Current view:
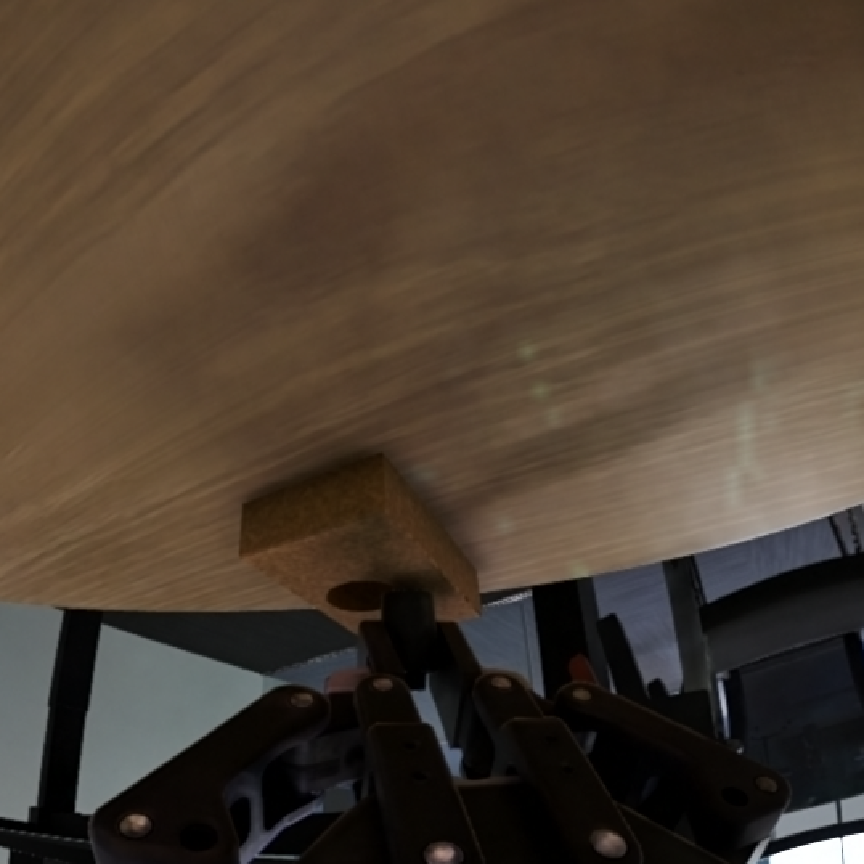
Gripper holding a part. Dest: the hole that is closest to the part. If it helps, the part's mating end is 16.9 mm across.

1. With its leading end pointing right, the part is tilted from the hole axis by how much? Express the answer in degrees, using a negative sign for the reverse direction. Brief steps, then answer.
Leading end at [407, 594]
20 mm back along its center line: [408, 661]
If it were straight, that would be at [411, 658]
The difference has a component of 1.9 px left
At about 3.46 px/mm, that's 1.9 / 3.46 = 0.5 mm
Its tail end leans asin(0.5 / 20) = 1° that way, so its leading end points right
So: 1
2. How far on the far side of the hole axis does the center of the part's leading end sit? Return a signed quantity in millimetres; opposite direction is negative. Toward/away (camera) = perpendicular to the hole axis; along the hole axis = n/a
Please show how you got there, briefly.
Leading end at [407, 594], hole at [362, 597]
Gap along the axis ≈ 3.1 mm
Pushed straight in, it lands at [406, 584]
Its miss has a component of 10.1 px towards the camera
Scale that way ≈ 1.42 px/mm
Offset = 10.1 / 1.42 = 7.1 mm
So: -7.1
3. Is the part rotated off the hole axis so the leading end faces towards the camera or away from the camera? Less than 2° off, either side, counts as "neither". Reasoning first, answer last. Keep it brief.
If it were straight, the part would be seen about 65° from end-on
It's seen about 79° from end-on
Its tail end leans 79 - 65 = 14° away from the camera, so its leading end points towards the camera
So: Towards
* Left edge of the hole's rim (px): [325, 598]
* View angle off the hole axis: 65°
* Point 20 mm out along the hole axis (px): [364, 658]
